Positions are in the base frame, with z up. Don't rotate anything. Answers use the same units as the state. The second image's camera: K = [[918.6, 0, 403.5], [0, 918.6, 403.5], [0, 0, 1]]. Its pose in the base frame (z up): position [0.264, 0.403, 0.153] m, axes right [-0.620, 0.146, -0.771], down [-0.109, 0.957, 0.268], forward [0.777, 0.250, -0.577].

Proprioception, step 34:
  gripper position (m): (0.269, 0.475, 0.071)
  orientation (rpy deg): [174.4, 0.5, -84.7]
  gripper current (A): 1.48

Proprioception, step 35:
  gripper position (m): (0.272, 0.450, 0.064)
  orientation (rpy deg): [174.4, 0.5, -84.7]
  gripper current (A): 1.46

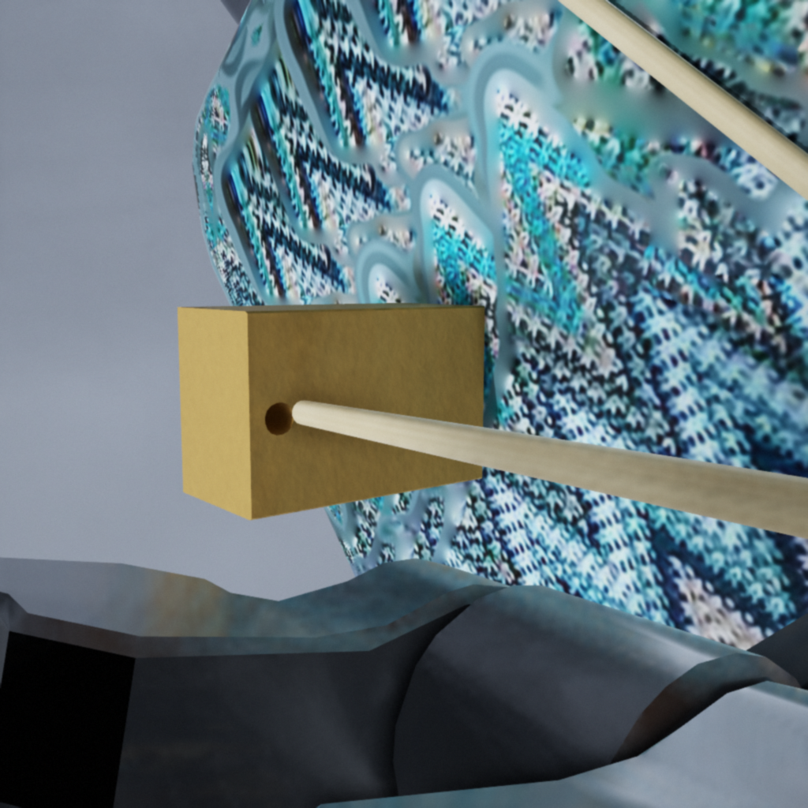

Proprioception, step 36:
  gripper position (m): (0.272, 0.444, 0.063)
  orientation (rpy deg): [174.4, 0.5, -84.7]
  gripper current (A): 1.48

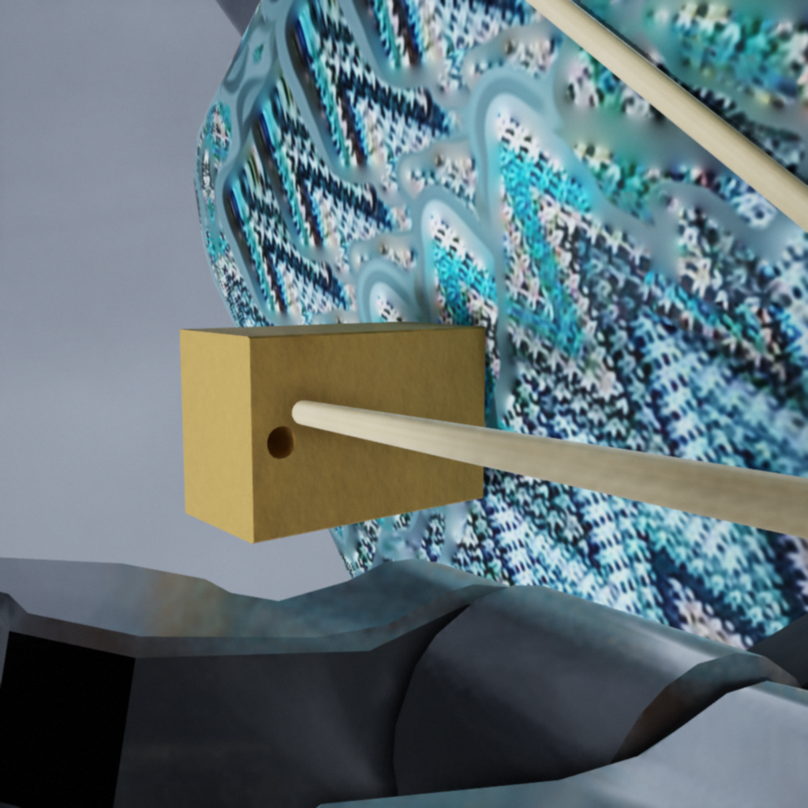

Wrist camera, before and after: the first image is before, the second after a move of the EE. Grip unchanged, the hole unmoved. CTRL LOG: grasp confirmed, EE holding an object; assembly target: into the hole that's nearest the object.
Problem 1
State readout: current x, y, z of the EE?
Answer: (0.272, 0.444, 0.063)

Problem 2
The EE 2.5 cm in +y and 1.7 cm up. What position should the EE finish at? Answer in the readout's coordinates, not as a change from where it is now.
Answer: (0.272, 0.469, 0.080)
